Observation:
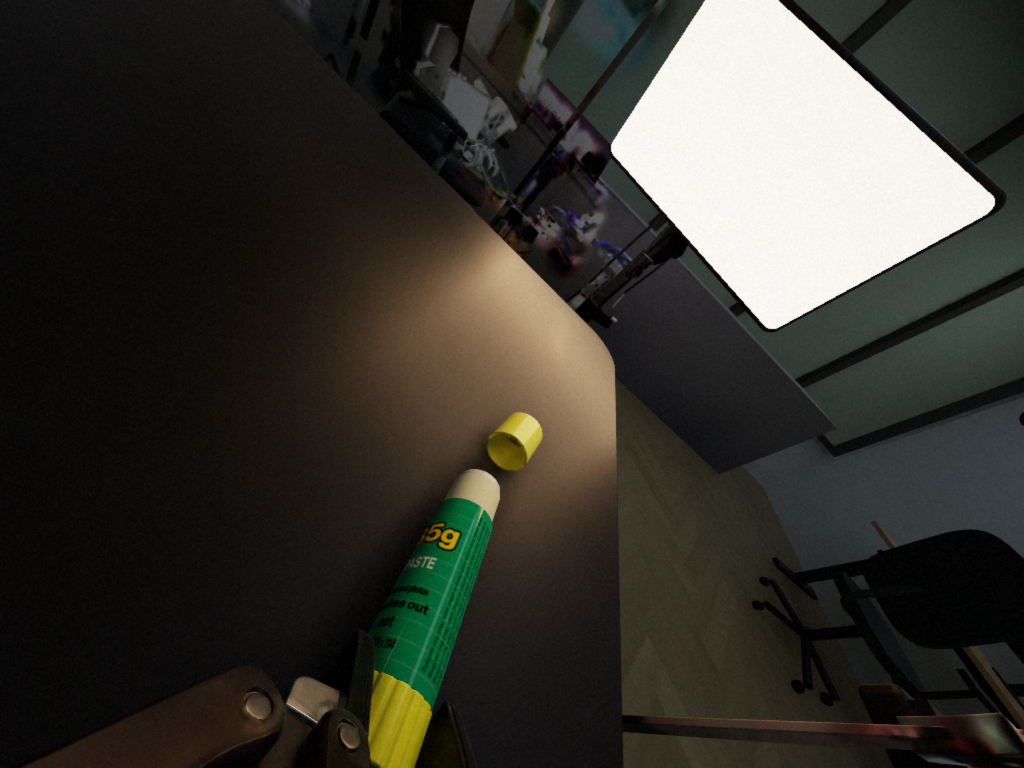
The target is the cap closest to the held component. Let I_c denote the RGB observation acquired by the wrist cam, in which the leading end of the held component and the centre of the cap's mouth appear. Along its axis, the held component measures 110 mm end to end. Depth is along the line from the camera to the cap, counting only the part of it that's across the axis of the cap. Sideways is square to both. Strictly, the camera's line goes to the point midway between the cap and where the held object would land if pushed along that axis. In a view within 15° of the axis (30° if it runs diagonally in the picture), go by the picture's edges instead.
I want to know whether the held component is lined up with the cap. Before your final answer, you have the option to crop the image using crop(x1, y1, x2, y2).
crop(240, 340, 590, 690)
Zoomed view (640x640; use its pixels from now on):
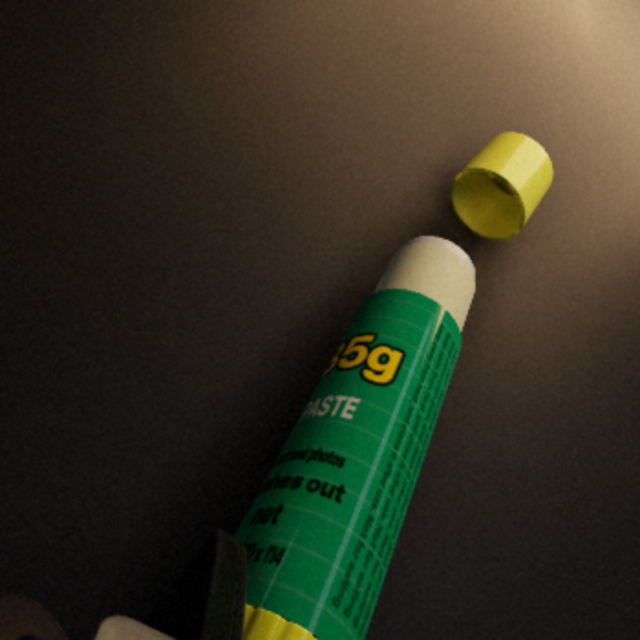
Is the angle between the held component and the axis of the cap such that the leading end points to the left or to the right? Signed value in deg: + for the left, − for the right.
+12
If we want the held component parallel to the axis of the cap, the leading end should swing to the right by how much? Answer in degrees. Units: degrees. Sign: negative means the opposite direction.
+12
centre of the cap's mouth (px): (486, 205)
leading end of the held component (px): (437, 266)
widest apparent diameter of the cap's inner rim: 78 px
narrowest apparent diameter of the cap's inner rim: 56 px
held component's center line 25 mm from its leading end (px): (409, 330)
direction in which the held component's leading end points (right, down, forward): [0.22, -0.43, 0.88]
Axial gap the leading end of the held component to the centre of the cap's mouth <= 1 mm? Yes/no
no
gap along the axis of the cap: 34.9 mm
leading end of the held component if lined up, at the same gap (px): (437, 266)
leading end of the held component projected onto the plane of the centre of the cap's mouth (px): (486, 205)
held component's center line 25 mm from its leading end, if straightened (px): (391, 323)
